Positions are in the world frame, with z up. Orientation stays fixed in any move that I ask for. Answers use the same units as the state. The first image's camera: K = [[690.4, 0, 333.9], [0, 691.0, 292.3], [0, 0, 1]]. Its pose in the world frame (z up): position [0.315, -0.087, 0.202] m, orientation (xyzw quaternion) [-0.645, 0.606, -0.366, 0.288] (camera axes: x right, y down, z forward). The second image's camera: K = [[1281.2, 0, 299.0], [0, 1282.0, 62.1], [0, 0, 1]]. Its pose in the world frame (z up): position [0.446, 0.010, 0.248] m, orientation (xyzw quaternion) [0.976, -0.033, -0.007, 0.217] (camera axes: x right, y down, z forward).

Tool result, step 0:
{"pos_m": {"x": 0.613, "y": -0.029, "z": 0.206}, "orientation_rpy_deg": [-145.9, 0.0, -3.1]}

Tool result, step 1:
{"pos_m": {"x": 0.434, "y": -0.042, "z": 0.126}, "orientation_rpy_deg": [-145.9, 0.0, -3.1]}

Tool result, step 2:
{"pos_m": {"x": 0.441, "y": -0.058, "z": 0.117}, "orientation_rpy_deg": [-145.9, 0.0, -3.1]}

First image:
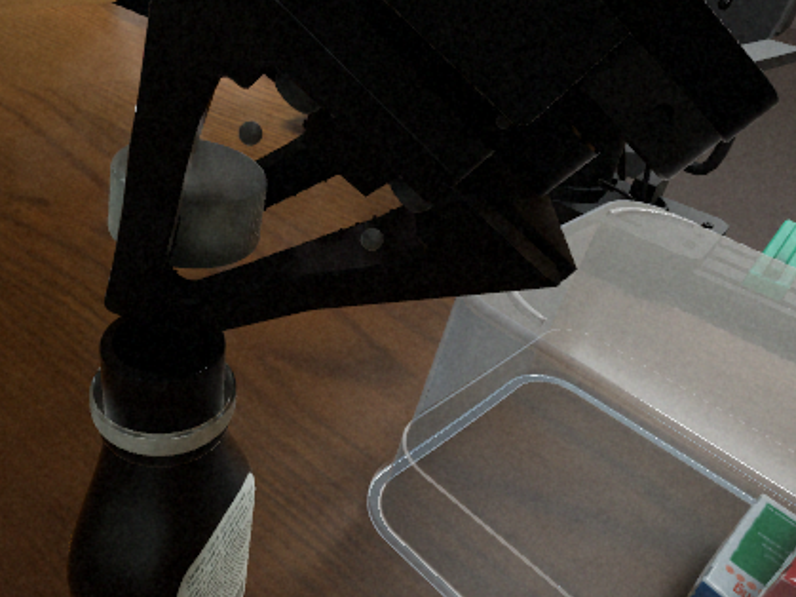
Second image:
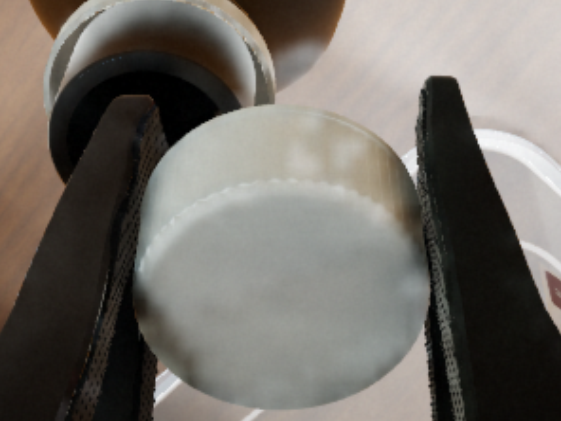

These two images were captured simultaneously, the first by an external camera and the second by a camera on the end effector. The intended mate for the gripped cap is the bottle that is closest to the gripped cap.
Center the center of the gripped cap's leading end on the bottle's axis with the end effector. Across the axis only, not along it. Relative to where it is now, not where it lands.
{"x": -0.016, "y": 0.002, "z": 0.000}

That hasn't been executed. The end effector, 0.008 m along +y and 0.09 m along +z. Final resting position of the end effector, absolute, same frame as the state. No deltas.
{"x": 0.441, "y": -0.050, "z": 0.207}
